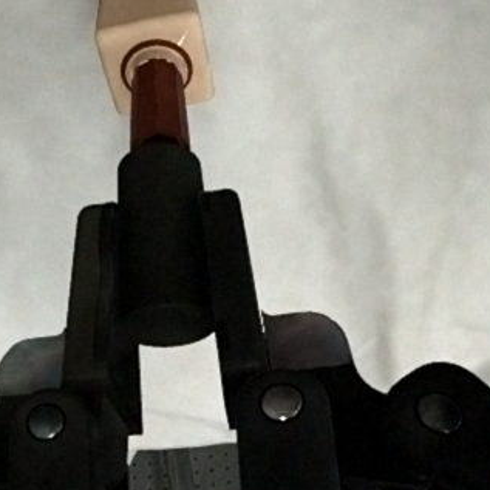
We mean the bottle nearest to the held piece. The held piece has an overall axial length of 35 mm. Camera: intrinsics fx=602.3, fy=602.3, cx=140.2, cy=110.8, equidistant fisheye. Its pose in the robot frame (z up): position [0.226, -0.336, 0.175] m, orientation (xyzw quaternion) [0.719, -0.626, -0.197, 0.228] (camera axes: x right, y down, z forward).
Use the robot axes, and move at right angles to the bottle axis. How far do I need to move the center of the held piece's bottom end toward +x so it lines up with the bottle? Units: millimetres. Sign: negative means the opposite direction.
-0.5
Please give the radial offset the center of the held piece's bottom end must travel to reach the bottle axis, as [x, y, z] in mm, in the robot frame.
[-0.5, -0.5, 0.0]
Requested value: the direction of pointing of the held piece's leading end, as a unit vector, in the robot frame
[0.15, 0.05, -0.99]
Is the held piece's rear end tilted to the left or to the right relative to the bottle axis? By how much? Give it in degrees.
right, 1 degree
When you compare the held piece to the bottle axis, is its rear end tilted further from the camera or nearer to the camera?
further
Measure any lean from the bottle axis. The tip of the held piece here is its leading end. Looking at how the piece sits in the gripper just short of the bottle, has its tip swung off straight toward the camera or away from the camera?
Its tip has swung 9° toward the camera.
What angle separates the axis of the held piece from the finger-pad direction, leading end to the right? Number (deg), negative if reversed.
0
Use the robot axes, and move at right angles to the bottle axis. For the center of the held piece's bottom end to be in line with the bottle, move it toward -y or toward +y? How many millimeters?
-y, 0.5 mm
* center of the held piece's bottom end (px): (159, 170)
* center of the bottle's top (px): (160, 152)
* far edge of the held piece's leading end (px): (160, 196)
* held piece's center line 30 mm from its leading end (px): (167, 304)
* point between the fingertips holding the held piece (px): (164, 230)
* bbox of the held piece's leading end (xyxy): [117, 141, 201, 196]
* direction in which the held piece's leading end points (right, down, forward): [-0.03, -0.69, 0.72]
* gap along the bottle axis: 6.4 mm
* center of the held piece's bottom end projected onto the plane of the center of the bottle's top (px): (158, 150)
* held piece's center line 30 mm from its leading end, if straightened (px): (163, 289)
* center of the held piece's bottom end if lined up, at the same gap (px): (161, 172)
